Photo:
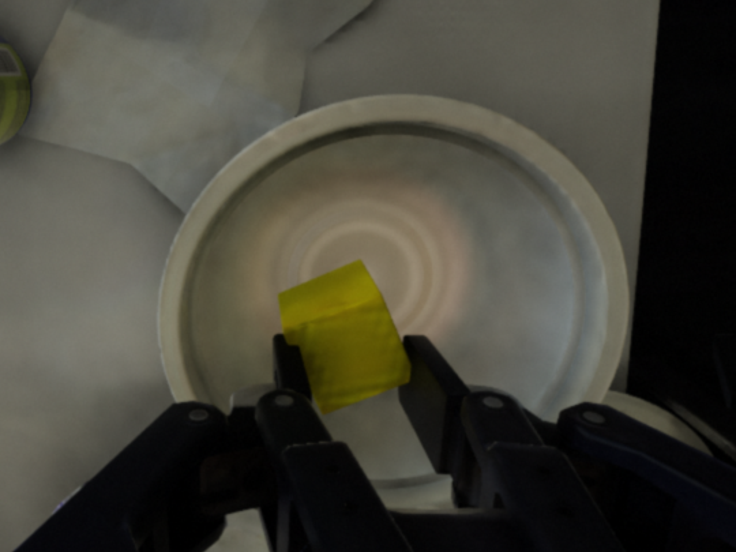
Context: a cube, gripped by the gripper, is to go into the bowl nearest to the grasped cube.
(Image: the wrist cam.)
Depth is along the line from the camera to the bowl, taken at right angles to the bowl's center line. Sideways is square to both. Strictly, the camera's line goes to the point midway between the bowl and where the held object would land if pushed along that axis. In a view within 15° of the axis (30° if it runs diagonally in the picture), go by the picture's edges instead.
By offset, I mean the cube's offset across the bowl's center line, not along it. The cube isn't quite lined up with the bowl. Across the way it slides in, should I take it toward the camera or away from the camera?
away
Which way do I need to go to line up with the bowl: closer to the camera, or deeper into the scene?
Deeper into the scene.
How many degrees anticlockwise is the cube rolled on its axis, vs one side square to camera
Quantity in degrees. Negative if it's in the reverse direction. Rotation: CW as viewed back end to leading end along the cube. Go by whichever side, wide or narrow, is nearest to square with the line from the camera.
4
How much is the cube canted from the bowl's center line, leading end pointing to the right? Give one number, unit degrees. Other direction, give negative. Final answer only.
-1
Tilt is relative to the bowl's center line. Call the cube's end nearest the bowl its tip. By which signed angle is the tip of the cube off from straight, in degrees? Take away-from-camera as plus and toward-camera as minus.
-2°
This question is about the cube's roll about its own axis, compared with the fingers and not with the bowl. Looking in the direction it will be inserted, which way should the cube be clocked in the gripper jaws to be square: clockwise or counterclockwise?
Clockwise
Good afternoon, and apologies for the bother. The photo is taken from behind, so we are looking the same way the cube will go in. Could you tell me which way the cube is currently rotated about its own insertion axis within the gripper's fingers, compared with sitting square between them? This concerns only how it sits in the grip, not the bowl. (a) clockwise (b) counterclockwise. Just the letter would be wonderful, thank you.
b
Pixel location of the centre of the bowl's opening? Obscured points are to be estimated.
[387, 332]
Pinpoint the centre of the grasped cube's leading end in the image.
[335, 313]
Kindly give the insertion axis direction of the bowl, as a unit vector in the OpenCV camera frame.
[0.05, -0.28, 0.96]
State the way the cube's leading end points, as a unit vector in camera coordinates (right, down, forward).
[0.01, -0.30, 0.95]
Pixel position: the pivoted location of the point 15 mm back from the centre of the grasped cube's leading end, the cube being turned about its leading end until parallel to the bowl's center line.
[341, 333]
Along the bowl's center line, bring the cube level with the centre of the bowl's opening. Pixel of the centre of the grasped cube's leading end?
[334, 310]
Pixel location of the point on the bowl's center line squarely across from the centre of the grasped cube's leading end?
[389, 336]
